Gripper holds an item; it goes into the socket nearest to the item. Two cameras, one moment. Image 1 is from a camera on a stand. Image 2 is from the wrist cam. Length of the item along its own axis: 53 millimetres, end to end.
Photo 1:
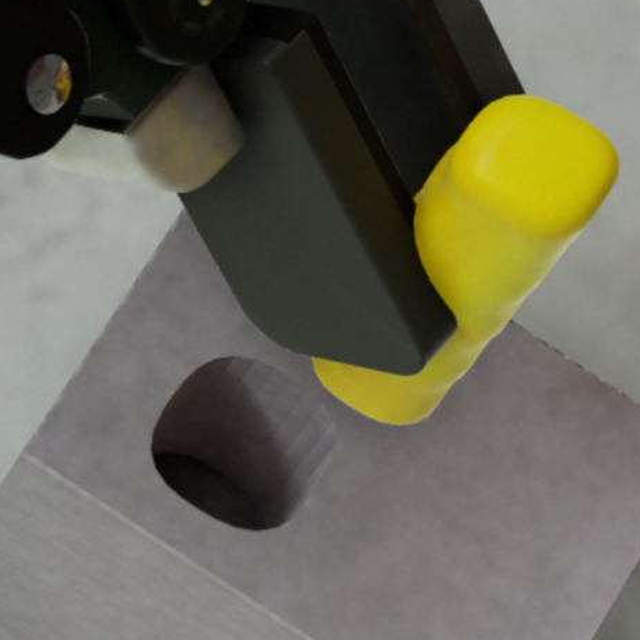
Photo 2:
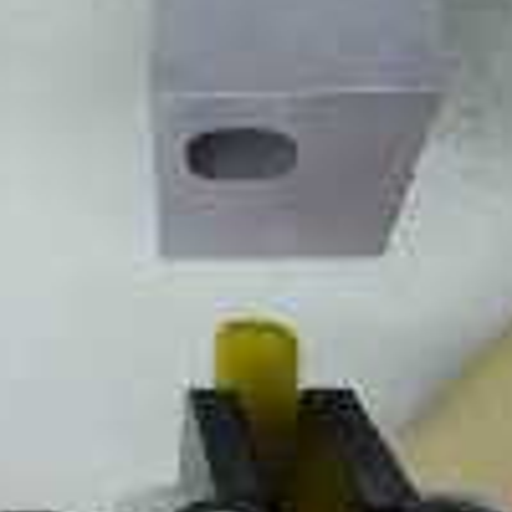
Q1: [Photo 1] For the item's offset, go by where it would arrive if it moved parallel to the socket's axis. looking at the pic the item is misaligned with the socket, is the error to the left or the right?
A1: to the right
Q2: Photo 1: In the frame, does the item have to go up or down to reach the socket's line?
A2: It has to go up in the frame.
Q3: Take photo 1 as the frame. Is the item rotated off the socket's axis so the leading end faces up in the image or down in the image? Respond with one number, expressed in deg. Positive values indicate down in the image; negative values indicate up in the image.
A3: -1.0
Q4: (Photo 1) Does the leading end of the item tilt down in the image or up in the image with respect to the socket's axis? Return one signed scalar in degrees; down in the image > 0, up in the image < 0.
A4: -1.0
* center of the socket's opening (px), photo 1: (245, 443)
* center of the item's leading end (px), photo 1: (381, 364)
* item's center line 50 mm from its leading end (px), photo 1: (535, 165)
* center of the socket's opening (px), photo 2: (240, 156)
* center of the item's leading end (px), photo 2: (256, 328)
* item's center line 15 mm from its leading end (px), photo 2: (255, 425)
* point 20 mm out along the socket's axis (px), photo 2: (242, 277)
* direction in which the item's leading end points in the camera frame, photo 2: [0.09, -0.93, 0.35]
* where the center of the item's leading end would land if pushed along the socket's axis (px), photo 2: (253, 174)
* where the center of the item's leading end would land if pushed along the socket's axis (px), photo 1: (308, 459)
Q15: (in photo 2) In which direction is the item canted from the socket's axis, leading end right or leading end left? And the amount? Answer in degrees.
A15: right, 1.1°
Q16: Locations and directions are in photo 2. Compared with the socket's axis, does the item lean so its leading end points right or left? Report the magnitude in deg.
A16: right, 1.1°
